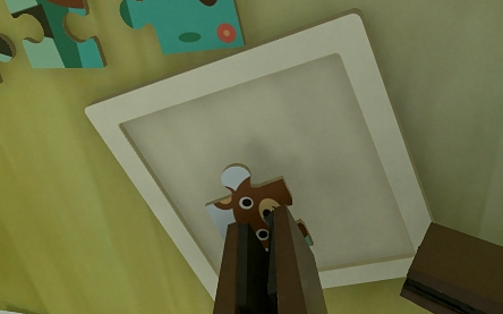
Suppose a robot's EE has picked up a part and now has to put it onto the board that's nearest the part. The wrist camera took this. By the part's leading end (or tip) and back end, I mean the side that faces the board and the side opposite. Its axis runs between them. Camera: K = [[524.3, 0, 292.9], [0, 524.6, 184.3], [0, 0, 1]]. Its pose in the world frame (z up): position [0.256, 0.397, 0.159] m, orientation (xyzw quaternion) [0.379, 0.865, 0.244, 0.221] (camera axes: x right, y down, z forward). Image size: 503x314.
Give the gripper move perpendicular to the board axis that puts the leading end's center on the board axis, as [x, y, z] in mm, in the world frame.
[-0.4, -0.9, 0.0]
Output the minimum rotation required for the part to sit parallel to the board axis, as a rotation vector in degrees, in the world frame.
[3, 14, 0]
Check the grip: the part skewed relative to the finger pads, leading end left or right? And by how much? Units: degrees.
Can't tell exactly from this view: probably between 30° left and 10° right. I'd look again from closer, or from another side.
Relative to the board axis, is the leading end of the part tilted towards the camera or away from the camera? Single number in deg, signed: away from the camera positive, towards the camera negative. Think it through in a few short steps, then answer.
If it were straight, the part would be seen about 44° from end-on
It's seen about 32° from end-on
Its back end leans 44 - 32 = 12° towards the camera, so its leading end points away from the camera
So: +12
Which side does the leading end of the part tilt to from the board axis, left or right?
Left
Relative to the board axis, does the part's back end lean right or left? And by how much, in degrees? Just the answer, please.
Right, 8°
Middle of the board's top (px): (272, 188)
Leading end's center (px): (260, 222)
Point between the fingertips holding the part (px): (272, 242)
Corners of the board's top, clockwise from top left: (119, 120), (339, 48), (417, 252), (225, 283)
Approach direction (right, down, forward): [0.20, -0.59, 0.78]
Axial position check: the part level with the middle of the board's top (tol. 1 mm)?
No
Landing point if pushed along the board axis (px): (273, 190)
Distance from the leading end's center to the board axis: 0.9 mm
